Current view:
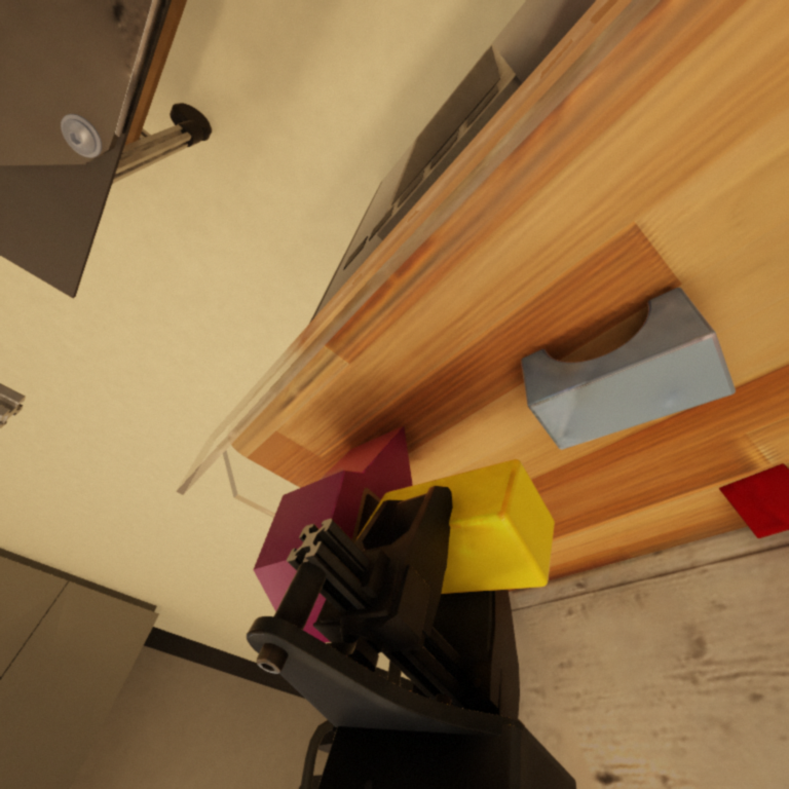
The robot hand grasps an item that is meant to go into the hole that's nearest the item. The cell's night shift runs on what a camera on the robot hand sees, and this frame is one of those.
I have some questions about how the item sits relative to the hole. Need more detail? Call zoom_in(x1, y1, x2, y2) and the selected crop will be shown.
zoom_in(240, 370, 560, 690)
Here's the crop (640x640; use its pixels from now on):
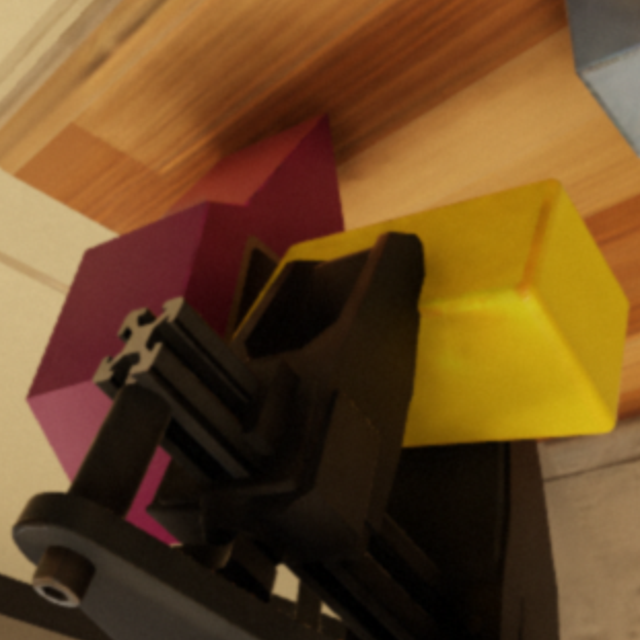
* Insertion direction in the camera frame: [-0.78, 0.39, 0.49]
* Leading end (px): (296, 345)
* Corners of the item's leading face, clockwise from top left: (288, 242), (357, 345), (306, 458), (223, 344)
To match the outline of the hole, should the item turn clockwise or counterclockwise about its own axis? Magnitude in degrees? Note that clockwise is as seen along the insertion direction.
18 degrees counterclockwise
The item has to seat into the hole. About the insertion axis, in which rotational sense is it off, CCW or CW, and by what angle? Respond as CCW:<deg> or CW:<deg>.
CW:18
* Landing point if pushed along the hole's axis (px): (288, 347)
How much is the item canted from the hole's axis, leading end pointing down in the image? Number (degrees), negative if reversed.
-4
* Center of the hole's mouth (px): (288, 348)
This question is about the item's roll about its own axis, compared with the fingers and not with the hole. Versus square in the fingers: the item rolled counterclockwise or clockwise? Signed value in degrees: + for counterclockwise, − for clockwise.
-8
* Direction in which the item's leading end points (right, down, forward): [-0.76, 0.33, 0.56]
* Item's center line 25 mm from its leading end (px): (401, 327)
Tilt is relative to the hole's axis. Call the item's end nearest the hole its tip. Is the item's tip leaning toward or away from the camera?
It's leaning away from the camera.
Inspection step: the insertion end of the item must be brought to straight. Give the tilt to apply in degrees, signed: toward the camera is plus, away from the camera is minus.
3°
